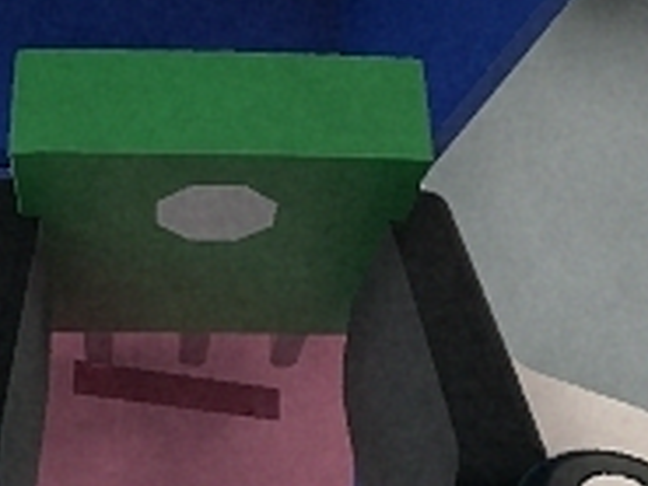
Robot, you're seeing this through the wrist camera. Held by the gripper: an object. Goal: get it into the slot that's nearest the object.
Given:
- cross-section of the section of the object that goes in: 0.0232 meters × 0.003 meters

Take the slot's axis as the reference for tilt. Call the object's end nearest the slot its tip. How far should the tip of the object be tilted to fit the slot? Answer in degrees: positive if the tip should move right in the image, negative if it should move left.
-17°
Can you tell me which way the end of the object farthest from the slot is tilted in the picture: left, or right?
Left
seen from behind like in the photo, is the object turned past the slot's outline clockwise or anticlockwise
anticlockwise
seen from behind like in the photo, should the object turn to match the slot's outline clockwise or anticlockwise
clockwise
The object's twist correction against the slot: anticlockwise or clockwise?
The twist correction is clockwise.
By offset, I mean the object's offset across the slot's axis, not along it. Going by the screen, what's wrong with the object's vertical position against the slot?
It's high
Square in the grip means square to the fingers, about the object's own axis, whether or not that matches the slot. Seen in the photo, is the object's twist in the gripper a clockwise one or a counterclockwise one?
It's a counterclockwise twist.
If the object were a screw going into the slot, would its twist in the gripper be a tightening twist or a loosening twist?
It would be a loosening twist of 2 degrees.
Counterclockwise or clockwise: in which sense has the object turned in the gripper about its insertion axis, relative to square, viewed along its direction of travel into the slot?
Counterclockwise
